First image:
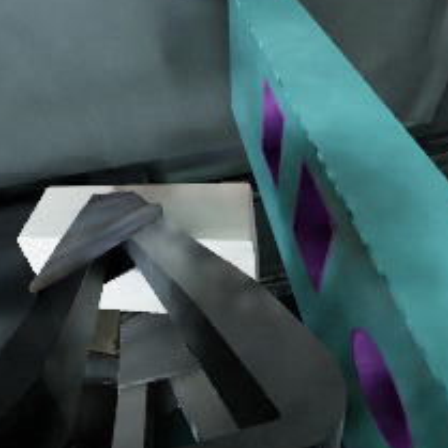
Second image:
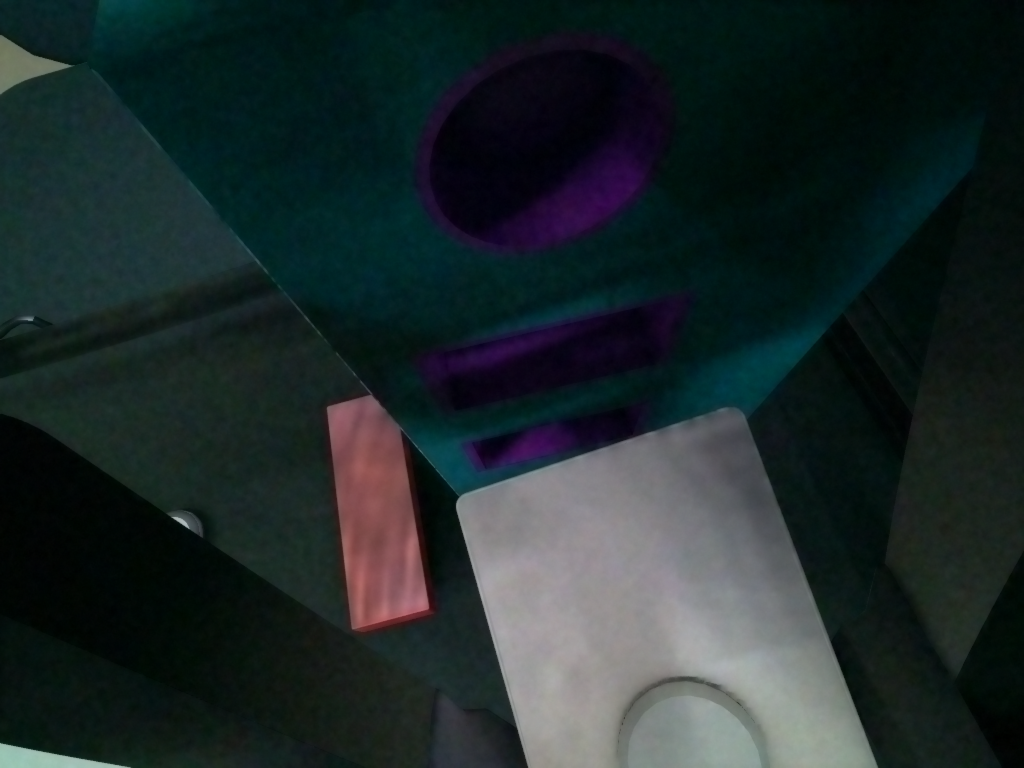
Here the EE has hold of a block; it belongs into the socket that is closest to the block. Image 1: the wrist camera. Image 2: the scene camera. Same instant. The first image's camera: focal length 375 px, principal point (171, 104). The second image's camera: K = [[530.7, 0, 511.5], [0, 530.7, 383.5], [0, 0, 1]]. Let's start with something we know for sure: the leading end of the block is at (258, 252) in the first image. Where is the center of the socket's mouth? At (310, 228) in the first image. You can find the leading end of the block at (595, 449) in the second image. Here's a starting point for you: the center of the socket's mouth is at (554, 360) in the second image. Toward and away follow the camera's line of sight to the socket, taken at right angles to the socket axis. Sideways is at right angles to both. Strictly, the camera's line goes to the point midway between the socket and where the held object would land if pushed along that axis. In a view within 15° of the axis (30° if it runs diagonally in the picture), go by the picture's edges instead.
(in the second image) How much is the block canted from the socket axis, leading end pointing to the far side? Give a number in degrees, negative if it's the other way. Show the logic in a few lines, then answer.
If it were straight, the block would be seen about 74° from end-on
It's seen about 87° from end-on
Its rear end leans 87 - 74 = 13° to the far side, so its leading end points to the near side
So: -13

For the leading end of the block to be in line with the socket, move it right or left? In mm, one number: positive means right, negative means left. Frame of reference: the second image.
-2.3

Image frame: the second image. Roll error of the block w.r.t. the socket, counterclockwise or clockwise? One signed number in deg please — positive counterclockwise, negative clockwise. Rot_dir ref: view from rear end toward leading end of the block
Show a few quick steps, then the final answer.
Across its leading end, its midline runs from (475, 484) to (722, 412)
Matched to the socket, that would run from (472, 484) to (717, 414)
So it's rolled about 8° counterclockwise
So: 8

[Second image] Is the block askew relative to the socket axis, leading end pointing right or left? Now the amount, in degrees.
1° left

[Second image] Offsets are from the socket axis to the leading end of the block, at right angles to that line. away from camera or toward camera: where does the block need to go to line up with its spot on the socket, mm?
away from camera, 4.1 mm

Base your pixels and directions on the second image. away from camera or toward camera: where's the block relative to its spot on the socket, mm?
toward camera, 4.1 mm
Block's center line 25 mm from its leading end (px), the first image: (178, 249)
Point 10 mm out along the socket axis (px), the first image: (278, 233)
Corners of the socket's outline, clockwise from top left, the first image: (303, 161), (334, 226), (316, 291), (292, 230)
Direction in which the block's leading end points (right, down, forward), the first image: [0.98, -0.05, -0.21]
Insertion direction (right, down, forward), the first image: [0.99, -0.15, -0.01]
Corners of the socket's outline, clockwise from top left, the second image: (425, 356), (681, 297), (657, 364), (454, 411)
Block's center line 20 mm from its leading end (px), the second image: (639, 589)
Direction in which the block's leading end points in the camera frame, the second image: [-0.27, -0.94, 0.21]
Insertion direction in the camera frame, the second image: [-0.21, -0.89, 0.42]
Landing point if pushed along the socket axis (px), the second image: (565, 346)
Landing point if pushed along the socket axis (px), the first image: (314, 244)

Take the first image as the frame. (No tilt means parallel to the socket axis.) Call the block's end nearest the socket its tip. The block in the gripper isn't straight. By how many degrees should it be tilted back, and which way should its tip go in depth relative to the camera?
9°, tip away from the camera

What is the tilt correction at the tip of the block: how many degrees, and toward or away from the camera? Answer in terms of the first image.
9° away from the camera
